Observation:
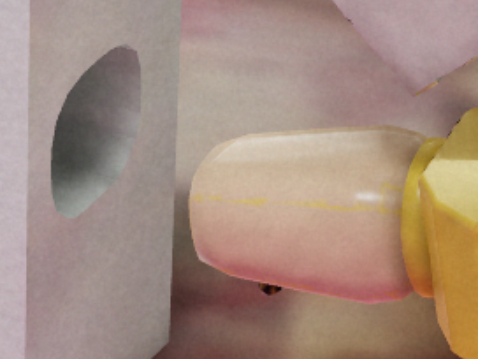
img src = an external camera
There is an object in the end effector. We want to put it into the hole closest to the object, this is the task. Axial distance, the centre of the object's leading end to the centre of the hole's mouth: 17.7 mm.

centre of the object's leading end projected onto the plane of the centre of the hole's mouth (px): (110, 172)
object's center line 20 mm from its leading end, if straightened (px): (326, 238)
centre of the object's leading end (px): (209, 202)
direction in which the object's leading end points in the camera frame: [-0.87, -0.03, 0.49]
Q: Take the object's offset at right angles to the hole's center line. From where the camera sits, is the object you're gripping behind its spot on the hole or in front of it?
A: Behind
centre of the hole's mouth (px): (97, 130)
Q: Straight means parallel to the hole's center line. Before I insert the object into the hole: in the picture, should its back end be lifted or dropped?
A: Dropped
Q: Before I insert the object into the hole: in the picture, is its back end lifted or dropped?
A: Lifted
